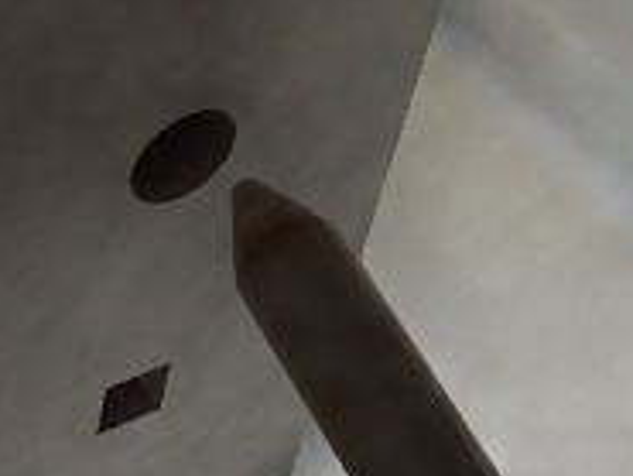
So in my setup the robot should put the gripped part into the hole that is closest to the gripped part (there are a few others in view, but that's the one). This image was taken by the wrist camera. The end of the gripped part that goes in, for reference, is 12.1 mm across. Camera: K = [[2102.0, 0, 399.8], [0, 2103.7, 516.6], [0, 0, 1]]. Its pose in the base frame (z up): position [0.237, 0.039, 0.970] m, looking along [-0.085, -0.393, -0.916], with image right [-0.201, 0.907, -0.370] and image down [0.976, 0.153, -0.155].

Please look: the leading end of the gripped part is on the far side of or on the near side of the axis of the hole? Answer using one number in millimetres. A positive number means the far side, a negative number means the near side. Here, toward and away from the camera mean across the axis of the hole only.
-1.8
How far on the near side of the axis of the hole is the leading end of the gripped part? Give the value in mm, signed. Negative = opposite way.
1.8
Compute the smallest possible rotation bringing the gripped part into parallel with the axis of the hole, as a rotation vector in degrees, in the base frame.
[-11, 9, 3]
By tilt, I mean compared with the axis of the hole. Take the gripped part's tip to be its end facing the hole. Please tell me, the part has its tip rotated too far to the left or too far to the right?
Too far to the right.
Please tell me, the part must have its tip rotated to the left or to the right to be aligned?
To the left.
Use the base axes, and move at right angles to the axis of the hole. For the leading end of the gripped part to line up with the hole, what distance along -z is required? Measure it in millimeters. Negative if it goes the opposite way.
1.3
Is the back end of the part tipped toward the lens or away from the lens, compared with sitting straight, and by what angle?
Toward the lens, 13°
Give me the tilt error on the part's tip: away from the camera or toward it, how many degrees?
Away from the camera, 13°
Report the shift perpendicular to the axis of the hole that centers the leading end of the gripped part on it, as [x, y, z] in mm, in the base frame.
[2.4, -2.0, -1.3]
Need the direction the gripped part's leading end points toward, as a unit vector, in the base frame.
[-0.65, -0.72, -0.24]
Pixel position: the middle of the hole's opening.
(183, 157)
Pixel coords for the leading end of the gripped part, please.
(243, 187)
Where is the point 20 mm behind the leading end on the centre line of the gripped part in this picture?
(321, 312)
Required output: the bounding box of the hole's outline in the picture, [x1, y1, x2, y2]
[130, 109, 236, 204]
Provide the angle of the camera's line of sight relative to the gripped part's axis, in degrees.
46 degrees
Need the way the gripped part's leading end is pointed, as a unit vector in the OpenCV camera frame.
[-0.43, -0.71, 0.56]
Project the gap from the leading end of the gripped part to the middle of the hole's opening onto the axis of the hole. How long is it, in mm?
8.5 mm
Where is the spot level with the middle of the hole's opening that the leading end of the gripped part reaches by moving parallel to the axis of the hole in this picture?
(198, 133)
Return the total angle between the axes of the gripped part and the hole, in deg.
14 degrees
